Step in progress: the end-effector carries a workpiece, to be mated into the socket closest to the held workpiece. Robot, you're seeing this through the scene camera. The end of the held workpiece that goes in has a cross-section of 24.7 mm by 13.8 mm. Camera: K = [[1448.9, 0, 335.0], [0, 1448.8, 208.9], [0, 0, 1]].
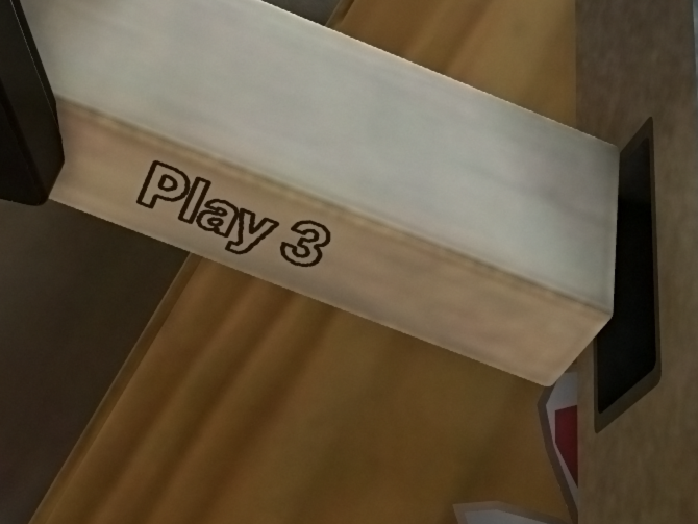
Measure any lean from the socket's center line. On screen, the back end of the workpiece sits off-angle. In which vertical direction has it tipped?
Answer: Up
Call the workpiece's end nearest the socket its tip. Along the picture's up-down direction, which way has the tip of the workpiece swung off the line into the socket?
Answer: Downward
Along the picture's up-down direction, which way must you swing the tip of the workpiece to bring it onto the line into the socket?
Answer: Upward
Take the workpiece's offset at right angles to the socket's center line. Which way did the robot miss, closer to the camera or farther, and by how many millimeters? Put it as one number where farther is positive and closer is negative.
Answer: -2.7 mm
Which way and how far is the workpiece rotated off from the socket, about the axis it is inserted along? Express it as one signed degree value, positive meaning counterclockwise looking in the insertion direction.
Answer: +15°
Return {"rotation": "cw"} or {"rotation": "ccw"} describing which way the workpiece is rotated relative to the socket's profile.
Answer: {"rotation": "ccw"}
